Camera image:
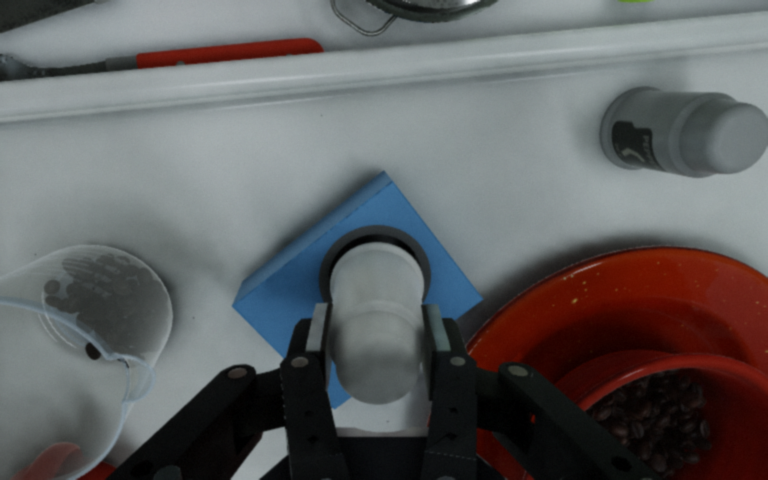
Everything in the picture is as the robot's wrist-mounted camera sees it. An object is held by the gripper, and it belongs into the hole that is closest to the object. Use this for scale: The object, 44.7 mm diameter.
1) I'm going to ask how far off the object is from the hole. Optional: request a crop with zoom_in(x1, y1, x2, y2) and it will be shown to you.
zoom_in(250, 190, 470, 410)
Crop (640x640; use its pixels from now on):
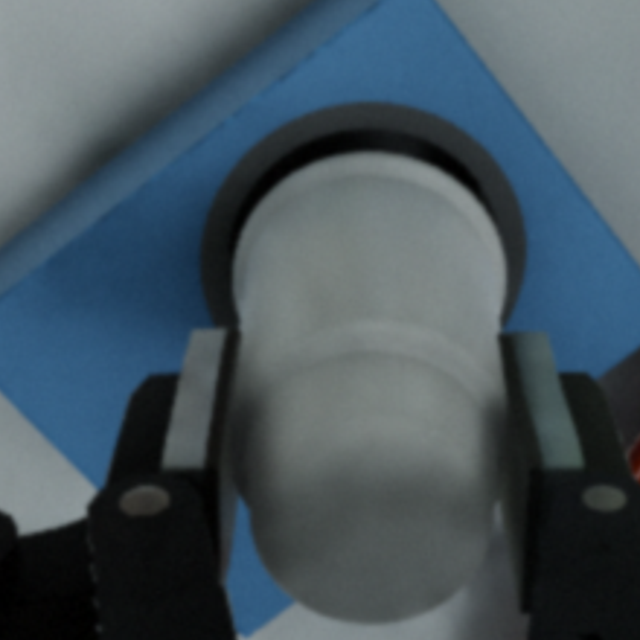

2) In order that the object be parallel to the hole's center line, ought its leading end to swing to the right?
no

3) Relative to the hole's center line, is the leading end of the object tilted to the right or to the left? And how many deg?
right, 7 degrees

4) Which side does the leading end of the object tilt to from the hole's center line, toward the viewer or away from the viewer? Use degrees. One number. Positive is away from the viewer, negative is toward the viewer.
-2
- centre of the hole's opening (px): (365, 260)
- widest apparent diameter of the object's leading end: 271 px
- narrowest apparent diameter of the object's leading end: 244 px
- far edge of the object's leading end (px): (402, 390)
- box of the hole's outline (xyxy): [227, 128, 499, 385]
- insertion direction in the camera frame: [-0.12, -0.28, 0.95]
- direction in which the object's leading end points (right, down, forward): [-0.02, -0.35, 0.94]
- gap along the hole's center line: 5.3 mm
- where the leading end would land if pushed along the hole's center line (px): (366, 264)
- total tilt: 7 degrees
